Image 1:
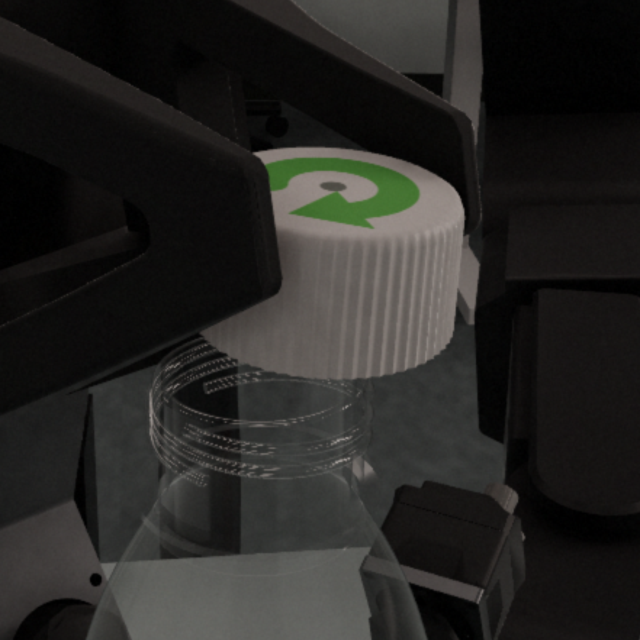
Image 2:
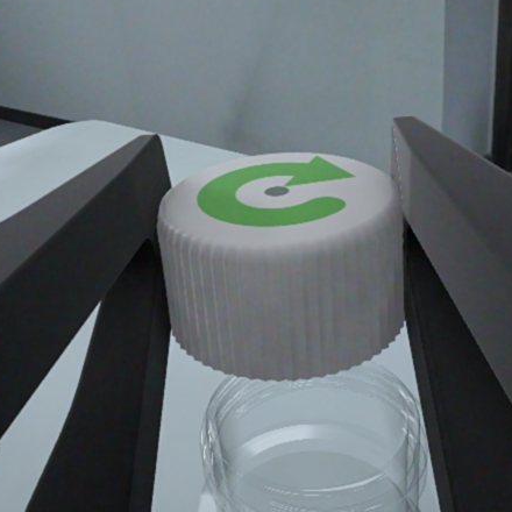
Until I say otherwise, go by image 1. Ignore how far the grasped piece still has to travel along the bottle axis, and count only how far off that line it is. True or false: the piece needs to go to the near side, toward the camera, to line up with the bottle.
False
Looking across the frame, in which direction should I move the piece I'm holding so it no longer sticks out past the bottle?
To the left.
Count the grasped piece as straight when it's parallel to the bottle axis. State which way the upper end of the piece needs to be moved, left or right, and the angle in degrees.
Left, 2 degrees
